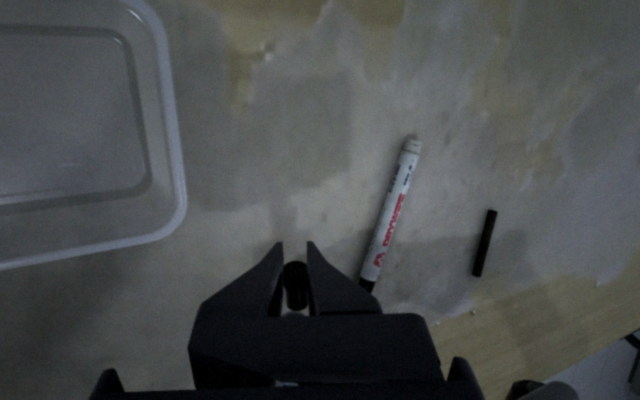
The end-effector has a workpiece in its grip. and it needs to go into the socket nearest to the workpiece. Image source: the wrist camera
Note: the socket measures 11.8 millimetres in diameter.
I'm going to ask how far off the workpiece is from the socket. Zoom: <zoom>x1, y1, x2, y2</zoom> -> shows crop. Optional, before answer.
<zoom>250, 250, 360, 360</zoom>
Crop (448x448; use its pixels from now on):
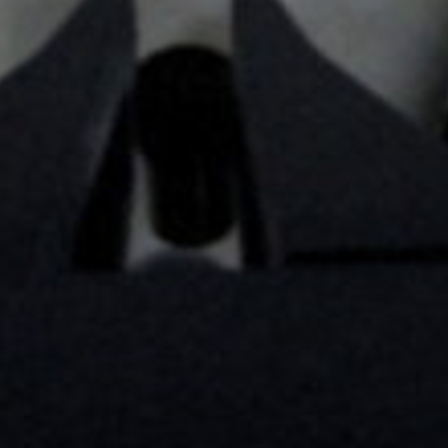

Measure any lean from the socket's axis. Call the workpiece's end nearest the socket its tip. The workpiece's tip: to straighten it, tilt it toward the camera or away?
Toward, by 14°.
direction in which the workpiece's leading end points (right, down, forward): [0.01, 0.88, 0.48]

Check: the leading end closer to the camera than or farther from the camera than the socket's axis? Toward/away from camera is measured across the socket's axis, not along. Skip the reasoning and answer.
closer

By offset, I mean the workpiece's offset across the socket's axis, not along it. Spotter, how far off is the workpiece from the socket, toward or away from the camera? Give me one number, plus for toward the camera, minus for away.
+1.7 mm

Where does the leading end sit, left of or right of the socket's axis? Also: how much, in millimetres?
0.3 mm right

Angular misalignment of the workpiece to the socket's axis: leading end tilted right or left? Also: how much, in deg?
8° right

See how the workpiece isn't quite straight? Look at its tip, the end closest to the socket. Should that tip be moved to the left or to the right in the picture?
Left
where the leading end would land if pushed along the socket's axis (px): [183, 283]
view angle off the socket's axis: 58°
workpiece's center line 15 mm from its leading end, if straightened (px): [207, 114]
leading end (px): [192, 218]
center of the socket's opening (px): [182, 276]
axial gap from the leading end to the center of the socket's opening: 9.7 mm
